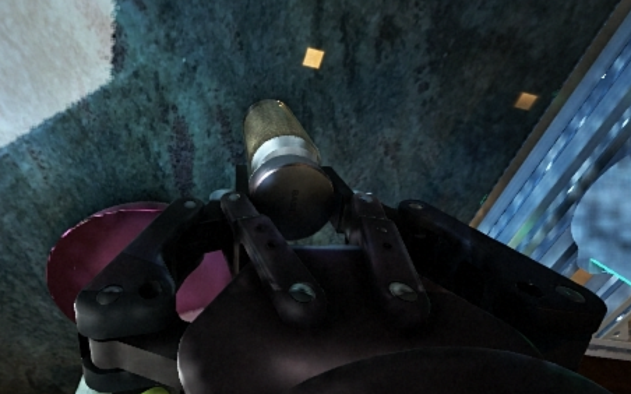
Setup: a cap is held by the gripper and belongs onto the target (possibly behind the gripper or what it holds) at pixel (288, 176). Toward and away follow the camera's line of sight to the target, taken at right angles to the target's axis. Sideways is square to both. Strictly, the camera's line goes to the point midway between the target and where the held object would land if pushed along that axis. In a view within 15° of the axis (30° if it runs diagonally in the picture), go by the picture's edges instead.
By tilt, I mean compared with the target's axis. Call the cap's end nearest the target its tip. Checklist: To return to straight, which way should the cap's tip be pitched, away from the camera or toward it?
The tip should be pitched 6° toward the camera.
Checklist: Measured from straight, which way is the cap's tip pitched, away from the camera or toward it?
The tip is pitched 6° away from the camera.
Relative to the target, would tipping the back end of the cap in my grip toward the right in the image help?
No
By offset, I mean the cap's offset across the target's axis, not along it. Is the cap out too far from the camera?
Yes
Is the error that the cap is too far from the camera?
Yes
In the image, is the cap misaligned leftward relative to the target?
Yes
